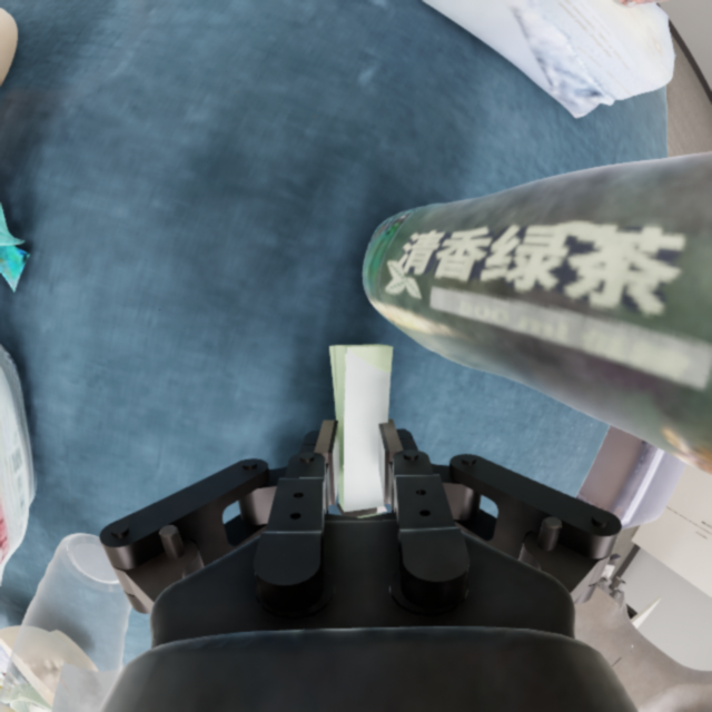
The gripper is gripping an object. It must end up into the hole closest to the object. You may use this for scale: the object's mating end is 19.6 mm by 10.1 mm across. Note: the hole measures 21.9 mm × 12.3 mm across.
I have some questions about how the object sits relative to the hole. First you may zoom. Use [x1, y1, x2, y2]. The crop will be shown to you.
[250, 350, 440, 540]
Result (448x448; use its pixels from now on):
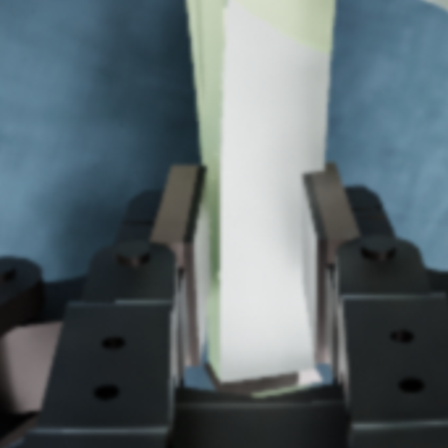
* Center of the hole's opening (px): (261, 372)
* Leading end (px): (261, 366)
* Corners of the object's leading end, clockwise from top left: (208, 360), (299, 348), (314, 371), (219, 384)
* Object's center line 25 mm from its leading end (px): (263, 253)
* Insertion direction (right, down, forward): [-0.02, 0.97, 0.24]
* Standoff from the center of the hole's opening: 3.5 mm
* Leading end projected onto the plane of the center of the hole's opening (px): (260, 379)
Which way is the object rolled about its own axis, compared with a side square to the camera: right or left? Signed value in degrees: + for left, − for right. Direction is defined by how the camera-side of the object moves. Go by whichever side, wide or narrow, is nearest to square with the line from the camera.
-16.3
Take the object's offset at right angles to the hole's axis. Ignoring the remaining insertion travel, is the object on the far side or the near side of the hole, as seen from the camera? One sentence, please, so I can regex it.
It is on the near side.
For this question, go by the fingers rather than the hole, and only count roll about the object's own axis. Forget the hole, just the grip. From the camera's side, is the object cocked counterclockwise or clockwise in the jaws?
counterclockwise
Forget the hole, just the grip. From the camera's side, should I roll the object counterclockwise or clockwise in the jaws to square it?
clockwise
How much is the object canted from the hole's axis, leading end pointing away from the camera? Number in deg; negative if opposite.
-7.1
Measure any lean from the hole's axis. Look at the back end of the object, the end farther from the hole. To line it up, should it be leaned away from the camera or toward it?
Toward it
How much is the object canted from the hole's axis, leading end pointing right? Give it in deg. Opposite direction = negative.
0.6
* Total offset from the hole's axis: 2.3 mm
